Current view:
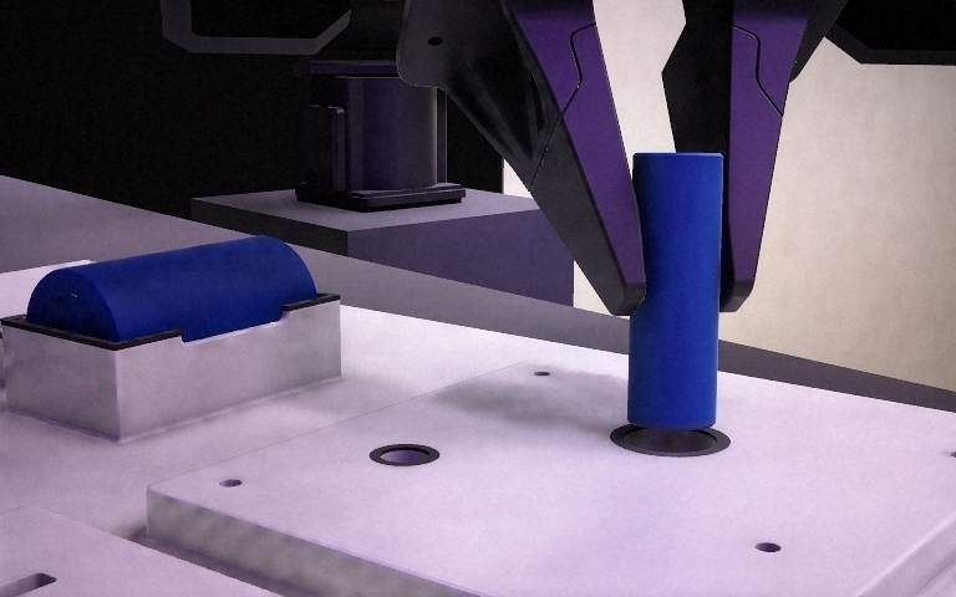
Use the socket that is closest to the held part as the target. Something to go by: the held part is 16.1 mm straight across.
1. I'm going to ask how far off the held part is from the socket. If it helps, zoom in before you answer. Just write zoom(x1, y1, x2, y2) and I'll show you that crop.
zoom(510, 90, 930, 510)
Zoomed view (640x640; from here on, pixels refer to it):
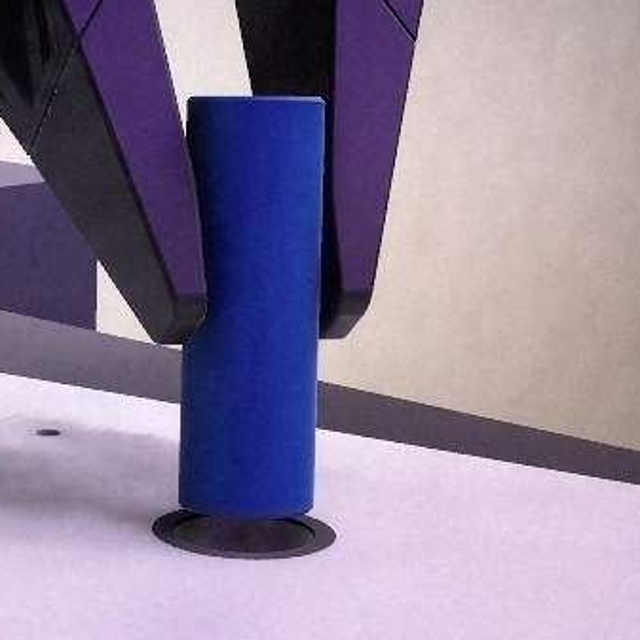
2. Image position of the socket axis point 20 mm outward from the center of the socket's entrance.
(249, 369)
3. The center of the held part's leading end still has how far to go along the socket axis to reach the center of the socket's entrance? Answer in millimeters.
3.1 mm
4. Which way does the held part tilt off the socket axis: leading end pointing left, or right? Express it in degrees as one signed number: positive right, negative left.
+1
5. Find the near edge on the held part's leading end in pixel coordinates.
(245, 519)
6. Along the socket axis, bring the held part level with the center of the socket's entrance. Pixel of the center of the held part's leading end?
(244, 532)
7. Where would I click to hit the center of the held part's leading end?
(245, 507)
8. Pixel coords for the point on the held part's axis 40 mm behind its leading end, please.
(253, 174)
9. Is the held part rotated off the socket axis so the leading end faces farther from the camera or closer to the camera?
Closer
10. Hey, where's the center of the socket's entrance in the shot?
(243, 530)
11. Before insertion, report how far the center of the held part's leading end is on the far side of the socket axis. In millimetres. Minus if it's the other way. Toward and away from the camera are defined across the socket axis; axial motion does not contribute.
-0.4
